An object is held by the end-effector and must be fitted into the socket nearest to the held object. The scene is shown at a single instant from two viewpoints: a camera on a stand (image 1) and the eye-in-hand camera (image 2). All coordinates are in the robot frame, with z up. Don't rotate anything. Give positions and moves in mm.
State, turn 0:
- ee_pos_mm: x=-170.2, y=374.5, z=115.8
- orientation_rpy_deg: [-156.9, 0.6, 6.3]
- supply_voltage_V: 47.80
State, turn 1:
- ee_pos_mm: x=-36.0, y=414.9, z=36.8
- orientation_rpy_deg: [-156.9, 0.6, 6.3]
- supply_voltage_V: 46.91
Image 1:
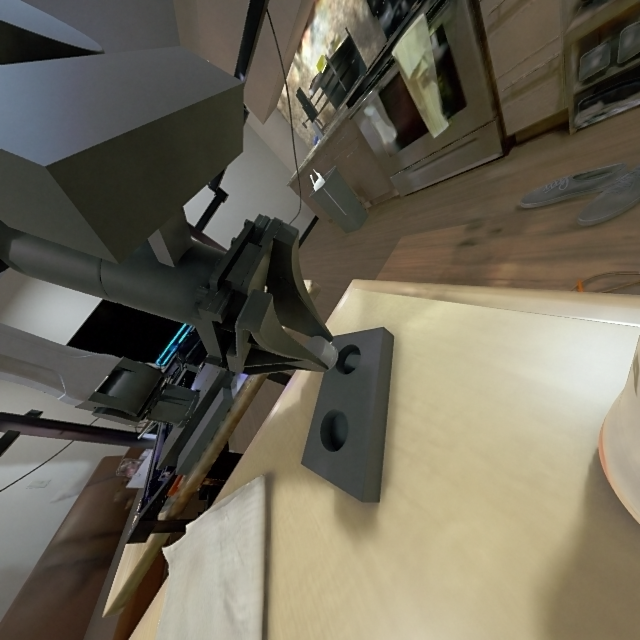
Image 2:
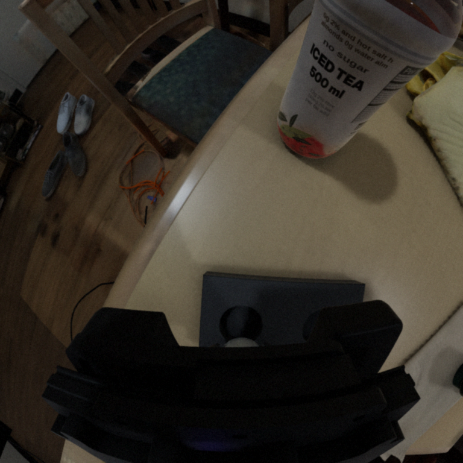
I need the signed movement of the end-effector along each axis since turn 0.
x=134.2, y=40.4, z=-79.0
